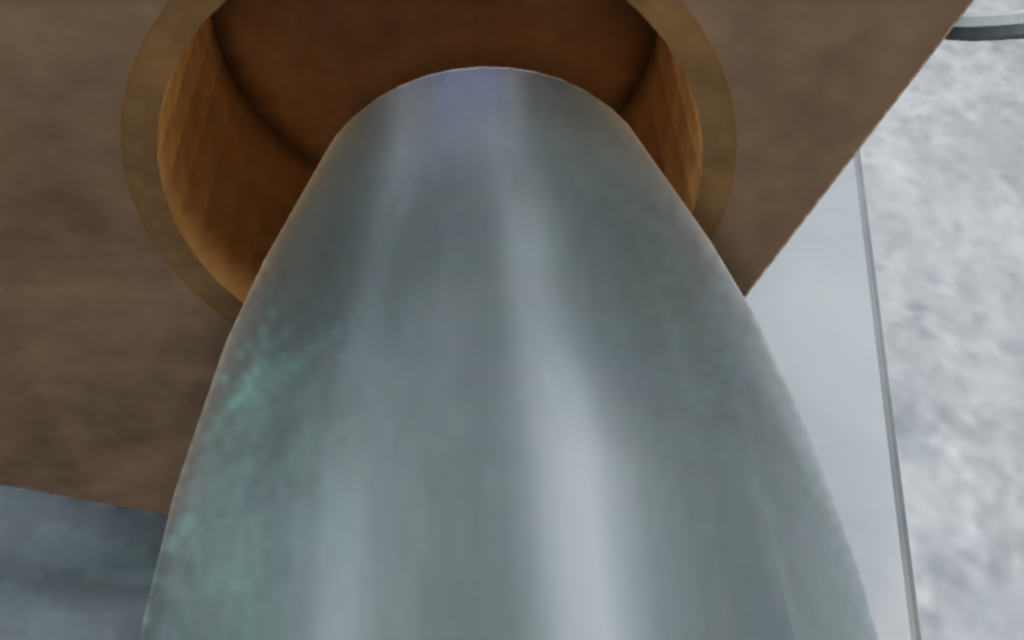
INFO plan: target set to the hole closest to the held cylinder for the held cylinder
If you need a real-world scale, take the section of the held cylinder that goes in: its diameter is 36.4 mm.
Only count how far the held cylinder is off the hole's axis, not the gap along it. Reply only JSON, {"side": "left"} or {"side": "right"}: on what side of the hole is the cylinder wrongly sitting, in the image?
{"side": "right"}
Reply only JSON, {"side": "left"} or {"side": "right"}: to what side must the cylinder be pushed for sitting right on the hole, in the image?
{"side": "left"}
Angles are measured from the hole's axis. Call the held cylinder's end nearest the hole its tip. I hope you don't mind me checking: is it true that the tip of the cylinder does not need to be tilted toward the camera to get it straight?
Yes
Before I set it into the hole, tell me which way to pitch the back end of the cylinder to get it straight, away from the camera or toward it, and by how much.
Toward the camera by 4°
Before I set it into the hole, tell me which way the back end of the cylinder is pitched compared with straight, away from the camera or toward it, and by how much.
Away from the camera by 4°
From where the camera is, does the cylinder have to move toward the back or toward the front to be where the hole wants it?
back
